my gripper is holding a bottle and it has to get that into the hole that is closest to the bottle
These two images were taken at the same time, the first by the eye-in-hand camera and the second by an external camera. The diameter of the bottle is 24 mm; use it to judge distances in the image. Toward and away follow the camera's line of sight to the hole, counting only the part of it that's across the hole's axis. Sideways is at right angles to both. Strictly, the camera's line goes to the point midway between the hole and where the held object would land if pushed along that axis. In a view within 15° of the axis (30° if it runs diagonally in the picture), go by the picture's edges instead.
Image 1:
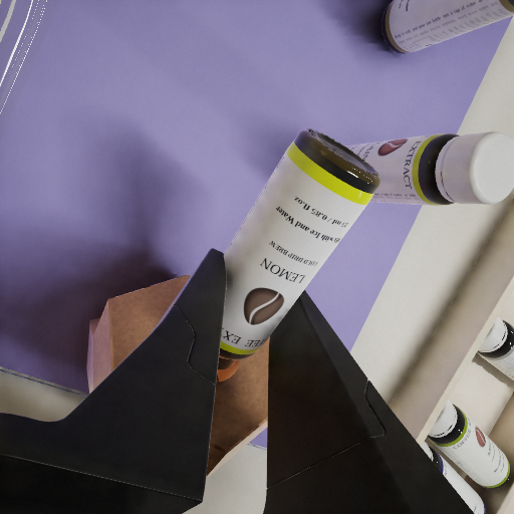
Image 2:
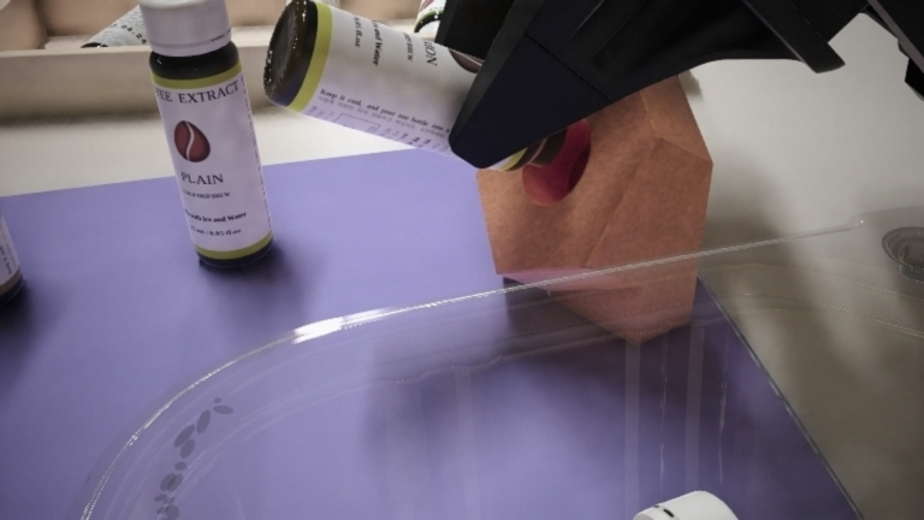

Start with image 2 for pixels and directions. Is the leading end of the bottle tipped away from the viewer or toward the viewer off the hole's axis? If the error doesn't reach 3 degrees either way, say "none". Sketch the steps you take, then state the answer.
If it were straight, the bottle would be seen about 53° from end-on
It's seen about 59° from end-on
Its tail end leans 59 - 53 = 6° away from the viewer, so its leading end points toward the viewer
=> toward

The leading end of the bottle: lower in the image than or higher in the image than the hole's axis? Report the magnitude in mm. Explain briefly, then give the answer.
Leading end at (548, 135), hole at (555, 158)
Gap along the axis ≈ 5.9 mm
Pushed straight in, it lands at (565, 143)
Its miss has a component of 17.8 px toward the top of the picture
Scale that way ≈ 4.0 px/mm
Offset = 17.8 / 4.0 = 4.4 mm
=> 4.4 mm higher

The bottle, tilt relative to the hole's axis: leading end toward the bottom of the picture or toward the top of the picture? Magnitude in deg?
5 degrees up

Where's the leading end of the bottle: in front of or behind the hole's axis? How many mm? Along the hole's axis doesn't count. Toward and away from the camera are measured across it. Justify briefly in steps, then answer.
Image 2: leading end at (548, 135), hole at (555, 158)
Image 1: leading end at (211, 348), hole at (204, 348)
Let g be the gap along the axis, d the offset away from image 2's camera, and s the offset downward in image 2
s ≈ -4.5 mm
In image 2 it looks 3.8 mm out along the axis: 0.79 g + 0.61 d + 0.01 s = 3.8
In image 1 it looks 2.0 mm across the axis (right is positive): 0.73 d - 0.68 s = 2.0
Solving: g = 6.0 mm, d = -1.5 mm
=> 1.5 mm in front

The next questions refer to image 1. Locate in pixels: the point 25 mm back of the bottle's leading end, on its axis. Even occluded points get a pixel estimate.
(251, 289)

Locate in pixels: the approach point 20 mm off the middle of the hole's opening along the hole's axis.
(230, 307)

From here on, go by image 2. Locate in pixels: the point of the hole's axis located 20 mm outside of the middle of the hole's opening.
(495, 132)

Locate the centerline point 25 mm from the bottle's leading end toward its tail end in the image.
(461, 107)

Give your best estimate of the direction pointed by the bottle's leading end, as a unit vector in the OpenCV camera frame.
[0.86, 0.20, 0.47]

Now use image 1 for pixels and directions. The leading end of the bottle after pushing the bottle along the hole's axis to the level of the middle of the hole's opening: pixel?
(204, 360)

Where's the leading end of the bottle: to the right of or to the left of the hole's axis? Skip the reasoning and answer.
right

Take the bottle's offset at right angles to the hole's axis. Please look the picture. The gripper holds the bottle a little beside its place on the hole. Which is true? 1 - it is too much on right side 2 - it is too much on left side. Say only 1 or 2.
1
